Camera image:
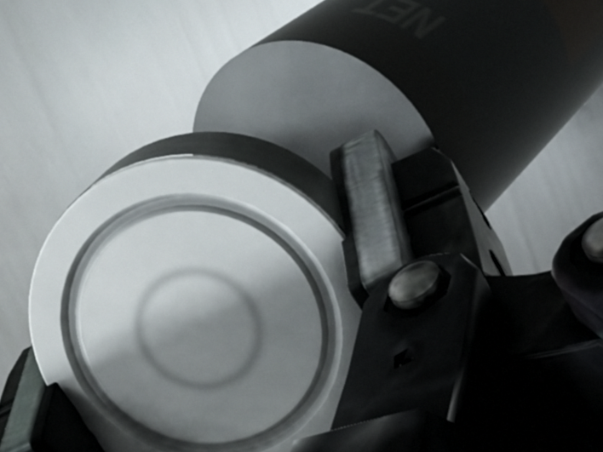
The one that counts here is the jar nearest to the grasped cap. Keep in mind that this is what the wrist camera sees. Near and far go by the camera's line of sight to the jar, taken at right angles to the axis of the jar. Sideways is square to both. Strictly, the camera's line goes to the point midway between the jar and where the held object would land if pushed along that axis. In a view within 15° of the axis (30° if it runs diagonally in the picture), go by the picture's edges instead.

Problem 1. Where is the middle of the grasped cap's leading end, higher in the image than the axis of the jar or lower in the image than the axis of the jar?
lower
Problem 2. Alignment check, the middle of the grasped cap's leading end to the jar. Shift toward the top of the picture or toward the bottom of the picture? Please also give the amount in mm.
2.9 mm up
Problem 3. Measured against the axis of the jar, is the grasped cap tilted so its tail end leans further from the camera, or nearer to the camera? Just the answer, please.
nearer
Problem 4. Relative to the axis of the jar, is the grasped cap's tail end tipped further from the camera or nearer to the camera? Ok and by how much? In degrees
24.3° nearer
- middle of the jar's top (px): [312, 180]
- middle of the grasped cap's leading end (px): [217, 292]
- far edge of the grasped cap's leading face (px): [112, 395]
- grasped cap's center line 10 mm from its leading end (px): [202, 321]
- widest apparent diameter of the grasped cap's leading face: 331 px
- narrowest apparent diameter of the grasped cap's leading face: 303 px
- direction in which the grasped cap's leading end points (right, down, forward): [0.22, -0.27, 0.94]
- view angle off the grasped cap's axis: 22.2°
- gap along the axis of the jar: 27.1 mm
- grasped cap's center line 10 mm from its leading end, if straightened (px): [172, 332]
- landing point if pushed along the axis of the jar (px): [321, 201]
